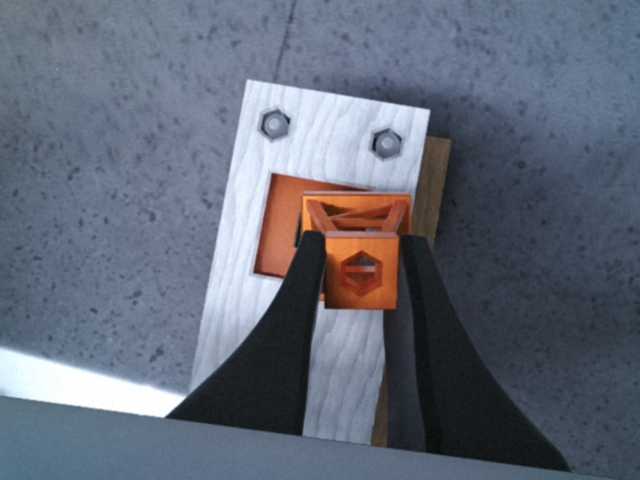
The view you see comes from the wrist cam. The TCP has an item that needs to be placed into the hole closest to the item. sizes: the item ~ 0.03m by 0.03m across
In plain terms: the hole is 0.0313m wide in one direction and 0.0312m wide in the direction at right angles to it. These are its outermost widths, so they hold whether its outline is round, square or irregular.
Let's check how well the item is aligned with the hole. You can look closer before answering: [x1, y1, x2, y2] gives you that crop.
[200, 60, 570, 430]
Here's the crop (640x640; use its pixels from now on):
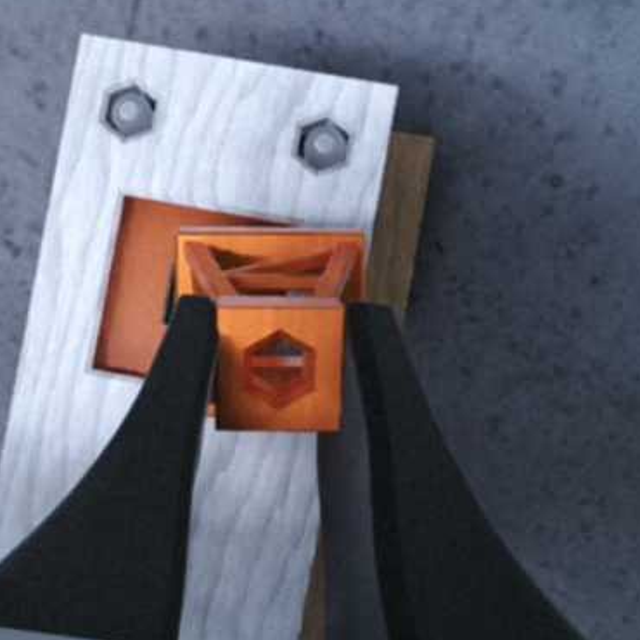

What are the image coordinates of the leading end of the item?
x=266, y=317

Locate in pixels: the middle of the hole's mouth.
x=194, y=296

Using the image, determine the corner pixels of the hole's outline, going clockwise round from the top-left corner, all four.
x=120, y=190, x=302, y=222, x=269, y=405, x=87, y=371

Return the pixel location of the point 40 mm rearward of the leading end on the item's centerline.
x=279, y=368

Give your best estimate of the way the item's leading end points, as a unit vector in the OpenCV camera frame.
[0.01, -0.16, 0.99]

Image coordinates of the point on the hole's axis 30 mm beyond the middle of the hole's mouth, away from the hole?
x=179, y=286

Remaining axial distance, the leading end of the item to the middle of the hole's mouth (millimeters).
Hard to tell when looking along the axis: about 0 to 12 mm. A side view would settle it.

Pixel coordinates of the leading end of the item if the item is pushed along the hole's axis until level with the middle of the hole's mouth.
x=267, y=319

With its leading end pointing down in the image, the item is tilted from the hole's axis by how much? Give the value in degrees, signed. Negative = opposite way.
-11.9

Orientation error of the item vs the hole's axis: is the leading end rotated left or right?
Left

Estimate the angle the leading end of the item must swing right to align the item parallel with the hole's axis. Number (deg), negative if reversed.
3.2

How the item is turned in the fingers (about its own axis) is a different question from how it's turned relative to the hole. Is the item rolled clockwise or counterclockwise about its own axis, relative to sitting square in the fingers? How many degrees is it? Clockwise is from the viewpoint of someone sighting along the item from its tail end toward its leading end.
Counterclockwise, 6.2 deg

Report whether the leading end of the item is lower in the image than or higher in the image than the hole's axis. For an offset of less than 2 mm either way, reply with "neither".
Lower

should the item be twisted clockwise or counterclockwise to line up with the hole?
clockwise

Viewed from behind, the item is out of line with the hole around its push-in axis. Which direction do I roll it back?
Clockwise
